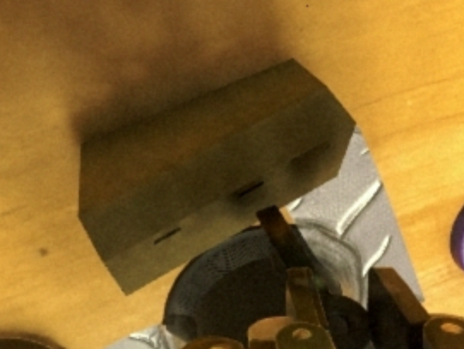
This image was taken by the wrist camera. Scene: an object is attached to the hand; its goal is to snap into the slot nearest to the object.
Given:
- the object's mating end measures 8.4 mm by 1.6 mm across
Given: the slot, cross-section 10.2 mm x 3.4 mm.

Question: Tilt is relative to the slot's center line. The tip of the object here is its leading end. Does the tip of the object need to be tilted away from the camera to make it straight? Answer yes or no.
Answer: no

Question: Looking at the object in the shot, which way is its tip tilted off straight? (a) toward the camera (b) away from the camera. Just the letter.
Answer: b

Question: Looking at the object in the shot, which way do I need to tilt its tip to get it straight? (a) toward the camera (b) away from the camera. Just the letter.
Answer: a

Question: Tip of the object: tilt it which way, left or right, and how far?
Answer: 2.2° to the left

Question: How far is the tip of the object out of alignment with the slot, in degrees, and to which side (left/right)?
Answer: 2.2 degrees, right

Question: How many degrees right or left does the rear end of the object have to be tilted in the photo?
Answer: 2.2° right.
